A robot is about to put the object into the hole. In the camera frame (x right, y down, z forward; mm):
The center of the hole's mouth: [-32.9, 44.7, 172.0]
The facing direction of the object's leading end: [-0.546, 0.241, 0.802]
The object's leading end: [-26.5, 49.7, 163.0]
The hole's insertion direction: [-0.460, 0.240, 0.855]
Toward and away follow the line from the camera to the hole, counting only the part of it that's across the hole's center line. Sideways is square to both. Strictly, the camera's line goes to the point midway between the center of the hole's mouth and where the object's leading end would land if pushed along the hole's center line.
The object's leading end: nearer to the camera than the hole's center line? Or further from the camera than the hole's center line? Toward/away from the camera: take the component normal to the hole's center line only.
Further
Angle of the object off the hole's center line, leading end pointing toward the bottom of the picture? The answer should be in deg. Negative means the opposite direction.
1
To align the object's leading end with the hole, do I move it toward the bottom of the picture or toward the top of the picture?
Up
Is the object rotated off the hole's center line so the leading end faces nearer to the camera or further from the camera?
Nearer
